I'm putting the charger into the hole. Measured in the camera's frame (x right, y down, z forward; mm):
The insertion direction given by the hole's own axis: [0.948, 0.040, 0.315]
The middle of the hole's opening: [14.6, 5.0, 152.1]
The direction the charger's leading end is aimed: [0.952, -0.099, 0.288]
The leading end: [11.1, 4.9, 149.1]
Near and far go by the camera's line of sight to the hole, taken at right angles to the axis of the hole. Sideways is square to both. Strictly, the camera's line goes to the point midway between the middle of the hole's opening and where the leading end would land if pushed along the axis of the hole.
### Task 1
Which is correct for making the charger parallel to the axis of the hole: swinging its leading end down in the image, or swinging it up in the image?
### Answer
down

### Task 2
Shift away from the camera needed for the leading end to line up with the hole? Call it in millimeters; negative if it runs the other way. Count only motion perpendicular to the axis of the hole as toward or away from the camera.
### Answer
2

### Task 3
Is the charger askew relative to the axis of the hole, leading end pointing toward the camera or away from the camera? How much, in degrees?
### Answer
toward, 2°
